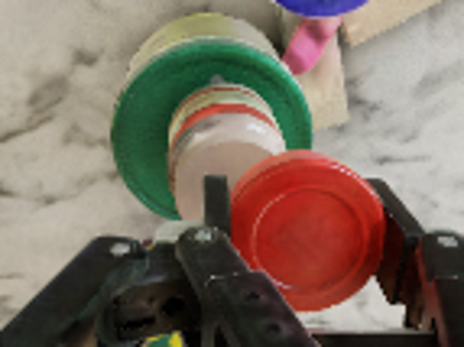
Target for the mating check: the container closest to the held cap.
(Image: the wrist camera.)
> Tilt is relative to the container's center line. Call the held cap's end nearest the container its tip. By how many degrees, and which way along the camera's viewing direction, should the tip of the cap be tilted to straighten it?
13° toward the camera
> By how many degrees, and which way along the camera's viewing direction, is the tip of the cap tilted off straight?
13° away from the camera
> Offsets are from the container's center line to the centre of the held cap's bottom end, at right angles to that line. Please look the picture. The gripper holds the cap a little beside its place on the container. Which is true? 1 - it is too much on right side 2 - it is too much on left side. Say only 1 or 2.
1
